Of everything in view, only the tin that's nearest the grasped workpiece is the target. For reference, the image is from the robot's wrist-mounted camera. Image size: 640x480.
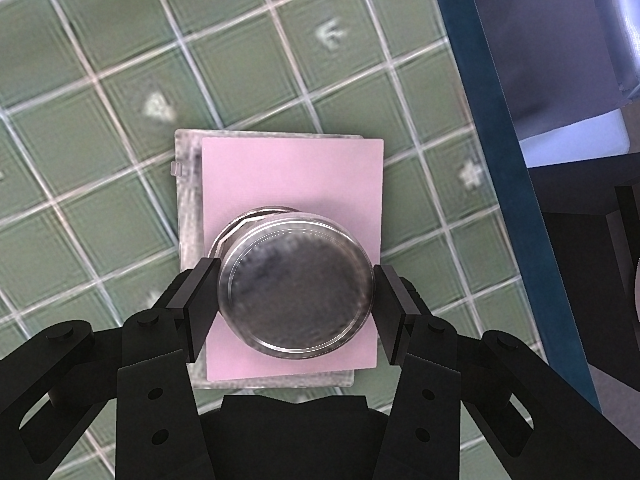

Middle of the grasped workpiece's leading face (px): (297, 285)
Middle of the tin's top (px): (274, 276)
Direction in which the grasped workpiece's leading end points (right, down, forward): [-0.06, -0.30, 0.95]
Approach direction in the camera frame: [-0.07, -0.14, 0.99]
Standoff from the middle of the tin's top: 0.0085 m
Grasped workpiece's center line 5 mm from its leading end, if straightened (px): (297, 288)
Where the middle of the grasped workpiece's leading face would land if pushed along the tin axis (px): (297, 280)

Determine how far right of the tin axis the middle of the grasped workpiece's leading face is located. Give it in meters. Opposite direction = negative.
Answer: 0.0113

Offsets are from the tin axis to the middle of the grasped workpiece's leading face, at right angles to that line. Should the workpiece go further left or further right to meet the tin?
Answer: left

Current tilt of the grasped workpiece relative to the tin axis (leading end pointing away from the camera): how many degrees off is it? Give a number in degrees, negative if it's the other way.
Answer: -9

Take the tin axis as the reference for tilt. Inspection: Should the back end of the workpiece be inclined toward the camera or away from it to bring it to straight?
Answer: The back end should be inclined 9° toward the camera.
